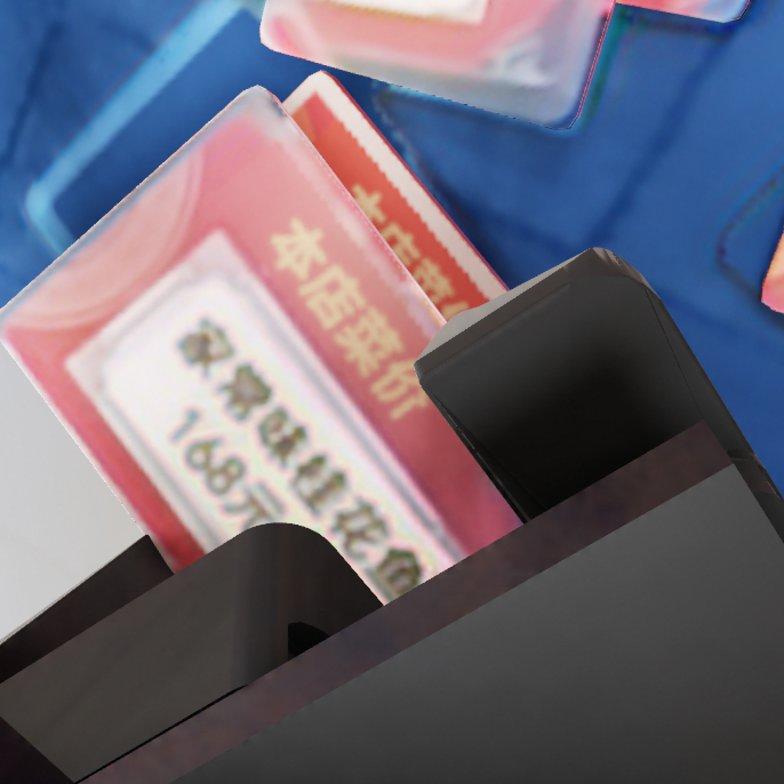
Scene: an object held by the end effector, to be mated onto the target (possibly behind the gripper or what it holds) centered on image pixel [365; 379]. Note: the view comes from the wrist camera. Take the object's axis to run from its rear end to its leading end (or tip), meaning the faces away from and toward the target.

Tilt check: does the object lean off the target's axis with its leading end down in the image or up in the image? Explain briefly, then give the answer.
Leading end at (301, 442)
10 mm back along its center line: (283, 452)
If it were straight, that would be at (278, 458)
The difference has a component of 6.2 px up in the image
At about 6.44 px/mm, that's 6.2 / 6.44 = 1.0 mm
Its rear end leans asin(1.0 / 10) = 6° that way, so its leading end points down in the image
Answer: down

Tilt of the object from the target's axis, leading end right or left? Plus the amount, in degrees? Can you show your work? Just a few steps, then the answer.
Leading end at (301, 442)
10 mm back along its center line: (283, 452)
If it were straight, that would be at (278, 458)
The difference has a component of 5.3 px right
At about 6.26 px/mm, that's 5.3 / 6.26 = 0.8 mm
Its rear end leans asin(0.8 / 10) = 5° that way, so its leading end points left
Answer: left, 5°

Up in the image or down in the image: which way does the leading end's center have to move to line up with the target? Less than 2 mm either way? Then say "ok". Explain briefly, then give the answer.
Leading end at (301, 442), target at (365, 379)
Gap along the axis ≈ 31.4 mm
Pushed straight on, it lands at (361, 400)
Its miss has a component of 20.9 px down in the image
Scale that way ≈ 5.38 px/mm
Offset = 20.9 / 5.38 = 3.9 mm
Answer: up

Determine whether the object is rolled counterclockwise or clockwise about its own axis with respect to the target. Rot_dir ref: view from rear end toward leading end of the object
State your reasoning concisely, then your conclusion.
Across its leading end, its midline runs from (124, 206) to (480, 681)
Matched to the target, that would run from (117, 213) to (489, 676)
So it's rolled about 2° clockwise
Answer: clockwise

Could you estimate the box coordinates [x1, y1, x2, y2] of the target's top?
[98, 61, 668, 666]

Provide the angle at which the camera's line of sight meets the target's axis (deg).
21°

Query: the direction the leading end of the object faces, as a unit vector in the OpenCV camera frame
[0.24, -0.15, 0.96]
